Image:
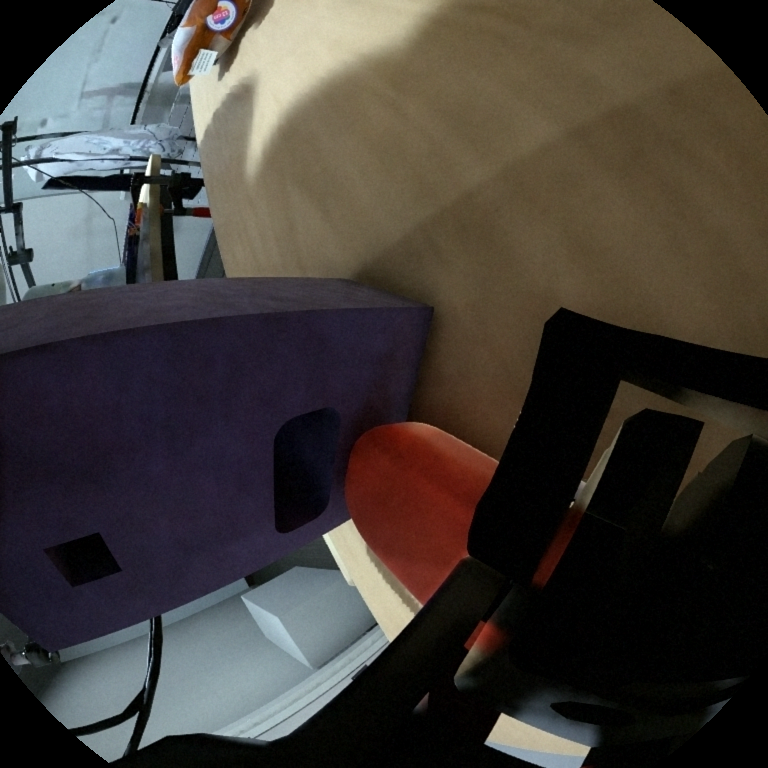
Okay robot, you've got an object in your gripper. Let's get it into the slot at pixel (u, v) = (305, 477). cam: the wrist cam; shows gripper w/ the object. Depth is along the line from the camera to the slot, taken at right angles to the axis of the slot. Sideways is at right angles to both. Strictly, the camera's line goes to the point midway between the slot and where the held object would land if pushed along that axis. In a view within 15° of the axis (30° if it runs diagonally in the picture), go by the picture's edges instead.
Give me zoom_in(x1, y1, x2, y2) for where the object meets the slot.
zoom_in(210, 300, 580, 670)
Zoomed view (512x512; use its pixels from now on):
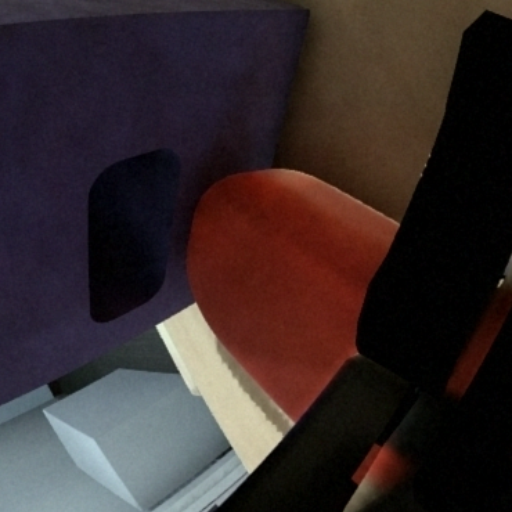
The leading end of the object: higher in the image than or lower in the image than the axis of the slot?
higher
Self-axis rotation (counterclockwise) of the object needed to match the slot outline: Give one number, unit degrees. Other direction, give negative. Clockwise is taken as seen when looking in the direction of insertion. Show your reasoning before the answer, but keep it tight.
Across its leading end, its midline runs from [209, 259] to [227, 182]
Matched to the slot, that would run from [213, 258] to [223, 182]
So it's rolled about 6° clockwise
Final answer: +6
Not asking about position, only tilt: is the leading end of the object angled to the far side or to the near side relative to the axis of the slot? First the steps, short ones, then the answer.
If it were straight, the object would be seen about 61° from end-on
It's seen about 50° from end-on
Its rear end leans 61 - 50 = 11° to the near side, so its leading end points to the far side
Final answer: far side
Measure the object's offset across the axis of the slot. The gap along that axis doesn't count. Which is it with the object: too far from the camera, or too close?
Too far from the camera, 15.3 mm.
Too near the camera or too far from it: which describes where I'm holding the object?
Too far from it.
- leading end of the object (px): [218, 222]
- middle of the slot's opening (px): [132, 245]
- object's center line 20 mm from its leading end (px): [277, 274]
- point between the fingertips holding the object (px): [457, 375]
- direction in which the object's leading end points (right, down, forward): [-0.60, -0.36, 0.71]
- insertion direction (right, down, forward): [-0.72, -0.41, 0.56]
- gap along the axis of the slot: 2.7 mm
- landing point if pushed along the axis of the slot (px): [209, 216]
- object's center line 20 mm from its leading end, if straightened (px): [287, 273]
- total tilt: 12°
